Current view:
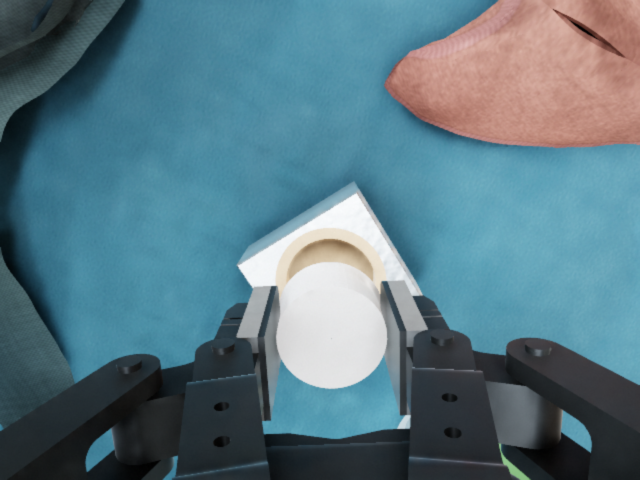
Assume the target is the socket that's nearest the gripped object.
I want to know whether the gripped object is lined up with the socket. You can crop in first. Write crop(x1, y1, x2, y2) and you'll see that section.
crop(240, 180, 470, 410)
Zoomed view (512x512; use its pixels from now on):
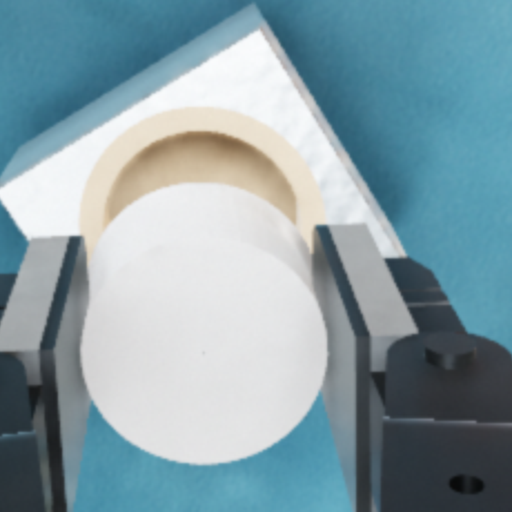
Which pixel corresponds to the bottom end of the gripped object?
(202, 296)
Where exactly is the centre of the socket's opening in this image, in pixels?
(202, 228)
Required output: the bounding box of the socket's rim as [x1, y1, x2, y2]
[102, 130, 301, 322]
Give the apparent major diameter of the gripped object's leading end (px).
236
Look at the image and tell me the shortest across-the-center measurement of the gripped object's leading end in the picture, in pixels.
222
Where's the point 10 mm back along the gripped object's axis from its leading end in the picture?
(203, 325)
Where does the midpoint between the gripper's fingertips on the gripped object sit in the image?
(202, 317)
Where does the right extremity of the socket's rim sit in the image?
(303, 231)
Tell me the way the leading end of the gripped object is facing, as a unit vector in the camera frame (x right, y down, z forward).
[0.01, -0.24, 0.97]
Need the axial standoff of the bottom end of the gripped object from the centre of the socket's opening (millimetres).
35.7
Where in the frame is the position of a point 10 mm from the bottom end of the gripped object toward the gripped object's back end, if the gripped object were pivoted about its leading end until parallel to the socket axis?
(202, 325)
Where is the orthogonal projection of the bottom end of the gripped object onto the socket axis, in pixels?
(200, 309)
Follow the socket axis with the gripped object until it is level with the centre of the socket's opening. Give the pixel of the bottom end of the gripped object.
(204, 217)
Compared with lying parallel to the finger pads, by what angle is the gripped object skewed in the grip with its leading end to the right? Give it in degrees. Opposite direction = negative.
0.6
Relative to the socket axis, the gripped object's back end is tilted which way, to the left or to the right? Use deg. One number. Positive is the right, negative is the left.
0.9
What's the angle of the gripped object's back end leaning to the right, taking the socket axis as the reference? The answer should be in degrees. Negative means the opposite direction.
0.9
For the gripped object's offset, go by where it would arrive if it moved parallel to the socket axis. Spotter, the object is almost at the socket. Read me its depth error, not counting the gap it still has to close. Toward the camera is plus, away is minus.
+1.9 mm
